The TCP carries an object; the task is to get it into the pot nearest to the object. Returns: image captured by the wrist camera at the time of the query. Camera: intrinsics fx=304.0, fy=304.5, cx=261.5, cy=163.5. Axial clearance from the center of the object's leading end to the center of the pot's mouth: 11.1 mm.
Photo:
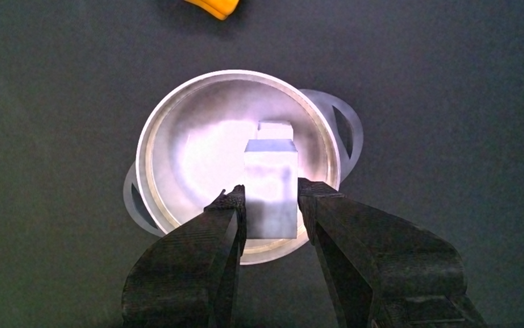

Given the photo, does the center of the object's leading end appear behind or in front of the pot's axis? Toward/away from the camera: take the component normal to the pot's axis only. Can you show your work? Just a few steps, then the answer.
Leading end at (270, 174), pot at (238, 177)
Gap along the axis ≈ 11.1 mm
Pushed straight in, it lands at (270, 167)
Its miss has a component of 12.9 px toward the viewer
Scale that way ≈ 1.65 px/mm
Offset = 12.9 / 1.65 = 7.8 mm
Answer: In front
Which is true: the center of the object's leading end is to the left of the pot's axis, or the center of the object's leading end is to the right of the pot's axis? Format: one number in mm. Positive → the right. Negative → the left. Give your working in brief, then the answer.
Leading end at (270, 174), pot at (238, 177)
Gap along the axis ≈ 11.1 mm
Pushed straight in, it lands at (270, 167)
Its miss has a component of 30.6 px to the right
Scale that way ≈ 1.75 px/mm
Offset = 30.6 / 1.75 = 17.5 mm
Answer: 17.5
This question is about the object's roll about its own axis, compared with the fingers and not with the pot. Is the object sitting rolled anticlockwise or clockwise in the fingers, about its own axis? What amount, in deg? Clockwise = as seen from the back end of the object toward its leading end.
Clockwise, 3°
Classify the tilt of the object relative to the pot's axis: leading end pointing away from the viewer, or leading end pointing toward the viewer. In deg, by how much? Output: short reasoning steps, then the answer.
If it were straight, the object would be seen about 20° from end-on
It's seen about 15° from end-on
Its back end leans 20 - 15 = 5° toward the viewer, so its leading end points away from the viewer
Answer: Away, 5°
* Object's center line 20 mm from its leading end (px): (270, 185)
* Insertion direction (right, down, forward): [0.02, -0.30, 0.95]
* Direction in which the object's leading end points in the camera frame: [0.02, -0.23, 0.97]
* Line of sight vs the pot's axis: 21°
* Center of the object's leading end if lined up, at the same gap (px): (236, 184)
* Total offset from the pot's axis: 19.1 mm
